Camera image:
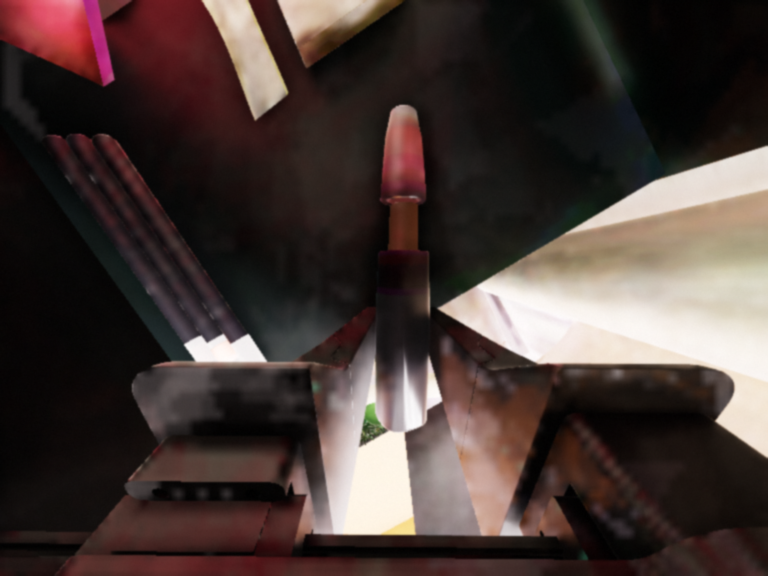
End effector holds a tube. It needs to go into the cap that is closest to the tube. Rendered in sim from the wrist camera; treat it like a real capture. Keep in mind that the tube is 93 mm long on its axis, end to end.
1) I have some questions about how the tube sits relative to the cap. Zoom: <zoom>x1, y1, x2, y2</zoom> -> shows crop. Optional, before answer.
<zoom>350, 170, 470, 290</zoom>
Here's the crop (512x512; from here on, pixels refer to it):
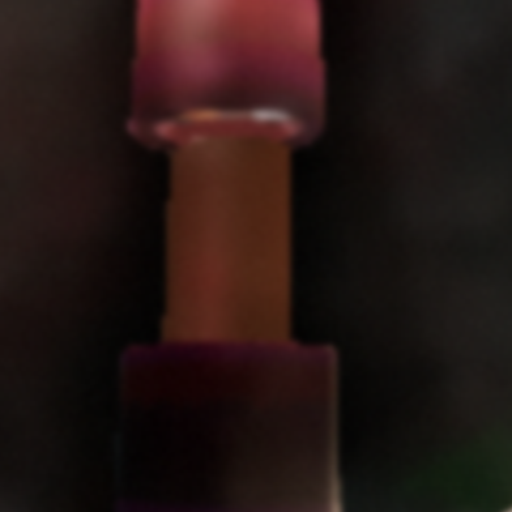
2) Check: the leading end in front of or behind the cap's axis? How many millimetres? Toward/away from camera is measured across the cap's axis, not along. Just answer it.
In front, 1.7 mm
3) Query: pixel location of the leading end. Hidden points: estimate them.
(230, 149)
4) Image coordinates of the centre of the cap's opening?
(227, 134)
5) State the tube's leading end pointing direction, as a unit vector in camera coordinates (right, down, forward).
[0.01, -1.00, -0.08]
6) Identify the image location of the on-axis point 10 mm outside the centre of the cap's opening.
(226, 238)
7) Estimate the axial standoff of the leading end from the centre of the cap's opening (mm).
1.8 mm
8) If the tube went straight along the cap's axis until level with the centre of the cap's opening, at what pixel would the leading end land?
(230, 130)
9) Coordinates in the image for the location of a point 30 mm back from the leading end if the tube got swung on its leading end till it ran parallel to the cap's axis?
(227, 457)
